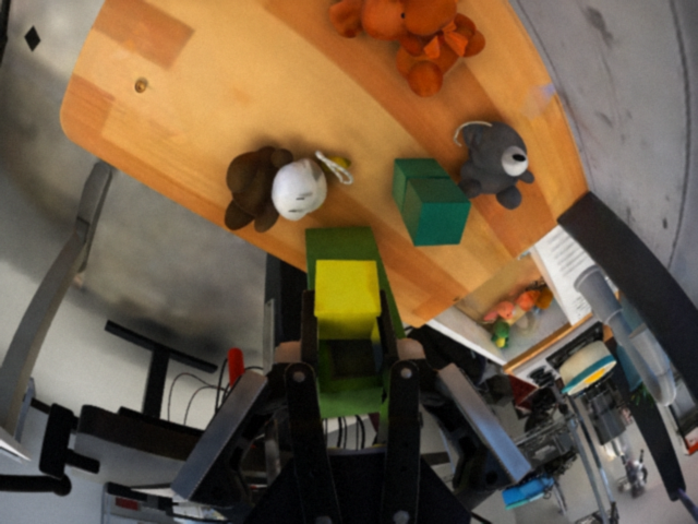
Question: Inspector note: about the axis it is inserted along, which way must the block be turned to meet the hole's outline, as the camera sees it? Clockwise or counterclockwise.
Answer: counterclockwise
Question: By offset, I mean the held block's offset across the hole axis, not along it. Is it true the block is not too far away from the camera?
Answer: No
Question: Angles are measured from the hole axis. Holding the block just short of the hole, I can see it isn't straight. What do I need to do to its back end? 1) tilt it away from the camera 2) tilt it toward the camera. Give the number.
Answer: 1
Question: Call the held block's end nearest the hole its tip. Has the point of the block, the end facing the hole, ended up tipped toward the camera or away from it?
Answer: Away from it
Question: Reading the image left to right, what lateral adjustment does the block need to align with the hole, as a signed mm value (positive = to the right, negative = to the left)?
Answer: +12.0 mm
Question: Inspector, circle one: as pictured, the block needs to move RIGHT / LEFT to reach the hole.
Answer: Right
